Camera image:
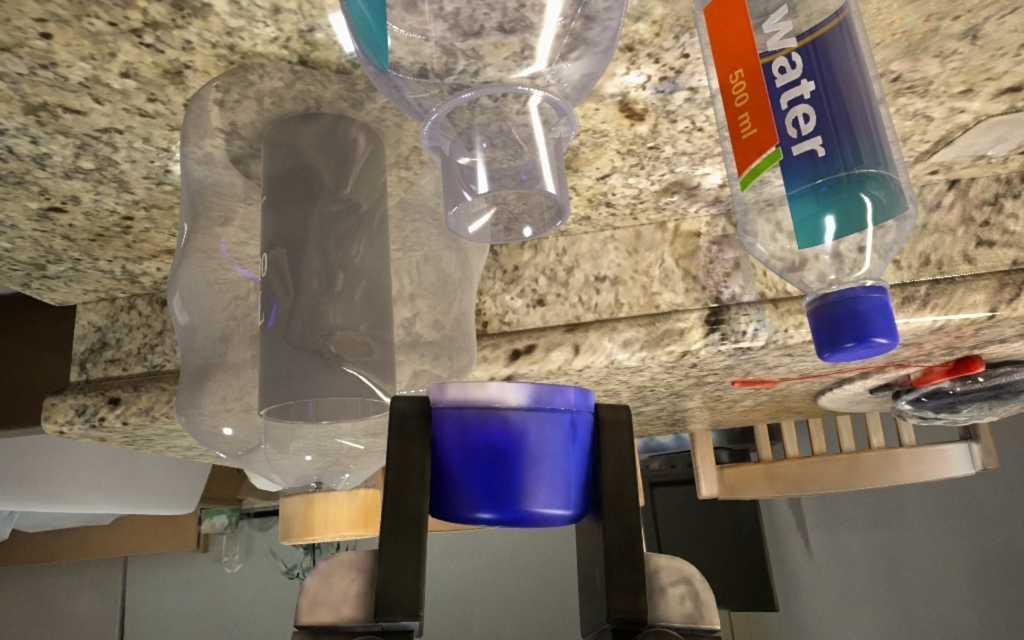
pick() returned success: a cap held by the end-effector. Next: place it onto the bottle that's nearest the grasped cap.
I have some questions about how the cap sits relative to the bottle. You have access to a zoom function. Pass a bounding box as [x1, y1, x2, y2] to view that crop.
[200, 80, 730, 610]
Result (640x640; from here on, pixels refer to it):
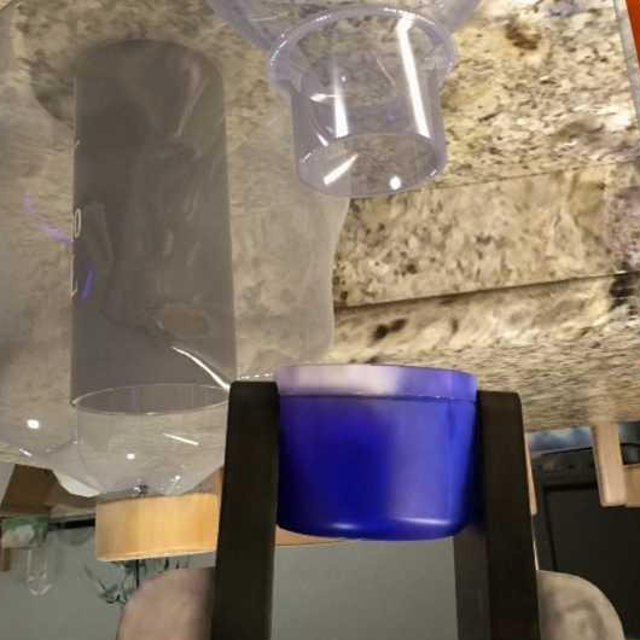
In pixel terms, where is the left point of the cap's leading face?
(273, 369)
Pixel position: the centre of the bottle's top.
(372, 166)
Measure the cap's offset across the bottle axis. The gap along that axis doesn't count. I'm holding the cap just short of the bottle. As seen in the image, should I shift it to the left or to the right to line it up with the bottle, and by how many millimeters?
To the right, 2.8 mm
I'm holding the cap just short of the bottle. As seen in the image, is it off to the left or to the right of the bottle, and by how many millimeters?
To the left, 2.8 mm
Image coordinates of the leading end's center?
(374, 372)
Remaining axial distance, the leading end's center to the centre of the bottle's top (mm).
35.0 mm
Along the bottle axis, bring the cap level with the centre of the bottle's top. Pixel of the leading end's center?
(354, 163)
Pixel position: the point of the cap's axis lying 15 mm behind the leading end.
(371, 473)
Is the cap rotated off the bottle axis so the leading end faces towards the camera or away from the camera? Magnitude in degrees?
7 degrees towards
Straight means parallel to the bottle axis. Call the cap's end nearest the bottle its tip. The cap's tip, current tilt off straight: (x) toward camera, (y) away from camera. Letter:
x
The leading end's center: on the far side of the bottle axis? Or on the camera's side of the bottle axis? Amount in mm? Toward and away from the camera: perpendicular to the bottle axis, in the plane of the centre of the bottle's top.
1.8 mm to the camera's side
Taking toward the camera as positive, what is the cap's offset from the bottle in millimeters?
1.8 mm
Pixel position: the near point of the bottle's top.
(369, 130)
